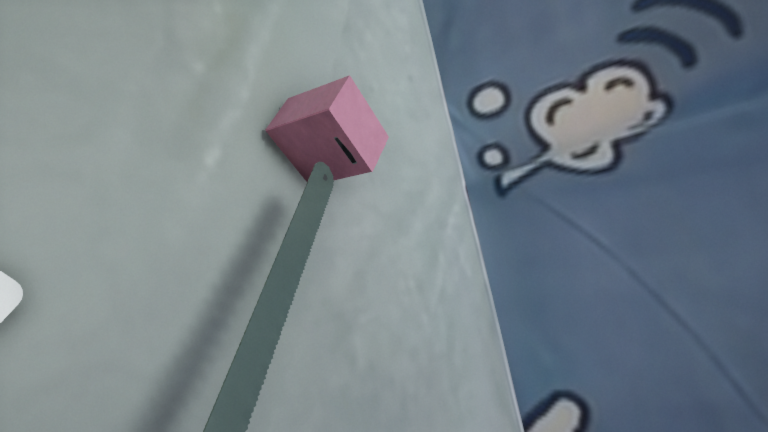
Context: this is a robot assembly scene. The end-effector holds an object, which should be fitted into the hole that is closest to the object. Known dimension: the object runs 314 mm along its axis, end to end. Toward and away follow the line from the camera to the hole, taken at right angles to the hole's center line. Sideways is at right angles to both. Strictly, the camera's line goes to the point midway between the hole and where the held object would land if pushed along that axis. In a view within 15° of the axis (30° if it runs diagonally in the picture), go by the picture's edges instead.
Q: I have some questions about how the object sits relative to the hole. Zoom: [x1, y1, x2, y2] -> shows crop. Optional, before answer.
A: [220, 90, 370, 240]
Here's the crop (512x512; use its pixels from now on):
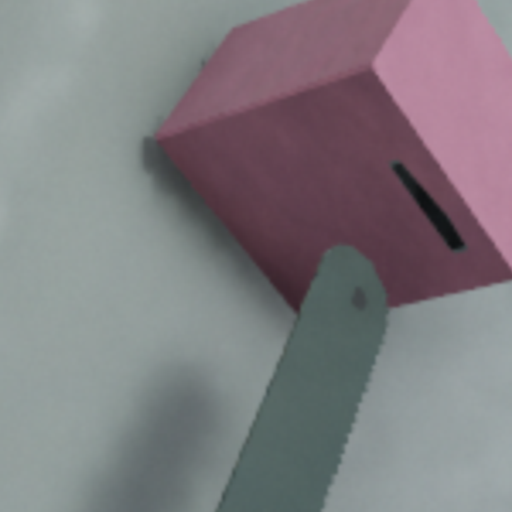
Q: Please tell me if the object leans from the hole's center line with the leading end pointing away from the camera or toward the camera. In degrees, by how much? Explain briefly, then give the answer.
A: Leading end at x=368, y=262
20 mm back along its center line: x=320, y=387
If it were straight, that would be at x=296, y=392
The difference has a component of 13.8 px toward the camera
At about 5.73 px/mm, that's 13.8 / 5.73 = 2.4 mm
Its tail end leans asin(2.4 / 20) = 7° that way, so its leading end points away from the camera
Final answer: Away, 7°
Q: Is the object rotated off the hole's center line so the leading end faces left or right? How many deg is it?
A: Left, 5°
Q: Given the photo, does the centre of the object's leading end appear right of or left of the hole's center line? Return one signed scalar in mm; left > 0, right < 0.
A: 3.0
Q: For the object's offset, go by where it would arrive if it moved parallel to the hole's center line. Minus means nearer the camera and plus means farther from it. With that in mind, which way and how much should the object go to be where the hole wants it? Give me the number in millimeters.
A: +2.2 mm
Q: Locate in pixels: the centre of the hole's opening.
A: x=430, y=206
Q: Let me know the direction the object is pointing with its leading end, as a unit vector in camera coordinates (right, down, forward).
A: [0.17, -0.70, 0.69]
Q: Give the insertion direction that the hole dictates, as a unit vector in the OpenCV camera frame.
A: [0.30, -0.73, 0.62]
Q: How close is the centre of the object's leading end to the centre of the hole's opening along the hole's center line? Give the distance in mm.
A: 13.9 mm
